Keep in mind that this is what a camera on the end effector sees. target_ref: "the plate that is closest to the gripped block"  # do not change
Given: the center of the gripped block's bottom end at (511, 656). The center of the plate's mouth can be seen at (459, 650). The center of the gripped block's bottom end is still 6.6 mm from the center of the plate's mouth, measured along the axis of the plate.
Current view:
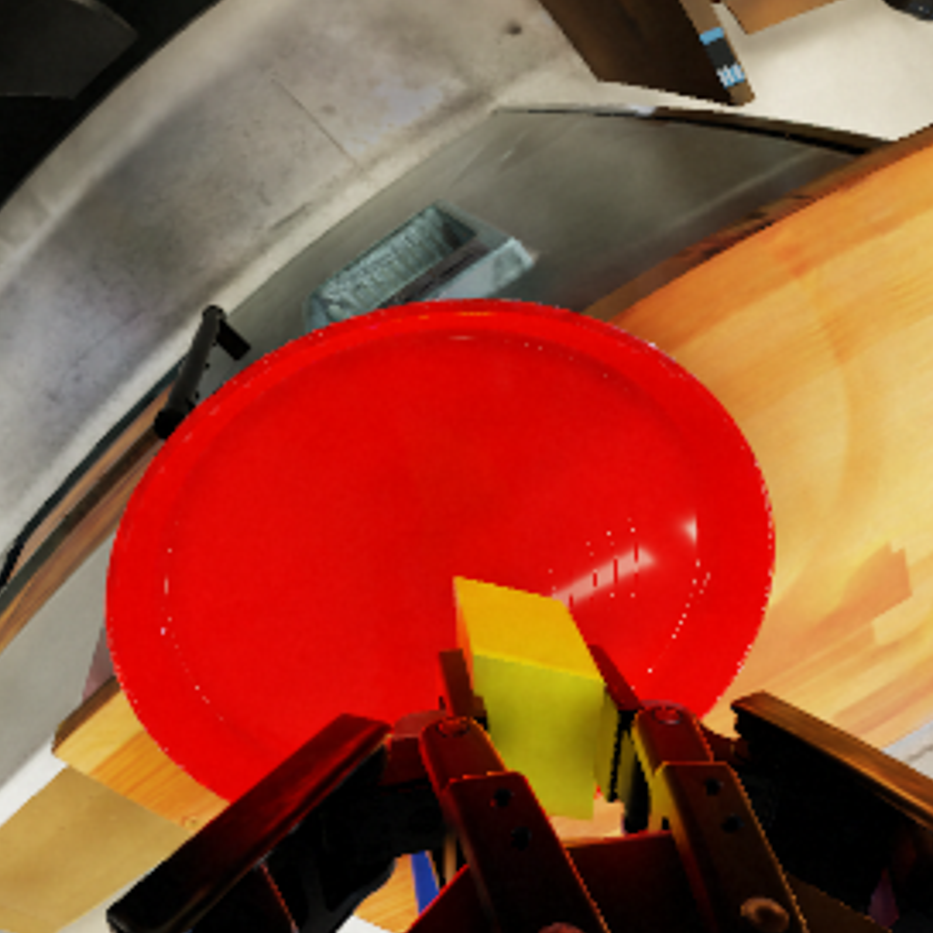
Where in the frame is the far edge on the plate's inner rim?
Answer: (515, 826)
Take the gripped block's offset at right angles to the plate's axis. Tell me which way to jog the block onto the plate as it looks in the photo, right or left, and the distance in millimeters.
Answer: Left, 12.5 millimeters
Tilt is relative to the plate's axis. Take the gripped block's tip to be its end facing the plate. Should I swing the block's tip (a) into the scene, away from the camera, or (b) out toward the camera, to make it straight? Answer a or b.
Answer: b
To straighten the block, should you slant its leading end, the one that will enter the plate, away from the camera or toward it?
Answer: toward
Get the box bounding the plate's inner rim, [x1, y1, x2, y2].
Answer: [117, 316, 768, 841]
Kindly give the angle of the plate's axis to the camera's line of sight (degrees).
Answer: 43°
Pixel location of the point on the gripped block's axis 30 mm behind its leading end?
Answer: (531, 721)
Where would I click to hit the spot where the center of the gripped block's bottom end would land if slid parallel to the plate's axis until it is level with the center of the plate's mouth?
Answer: (505, 639)
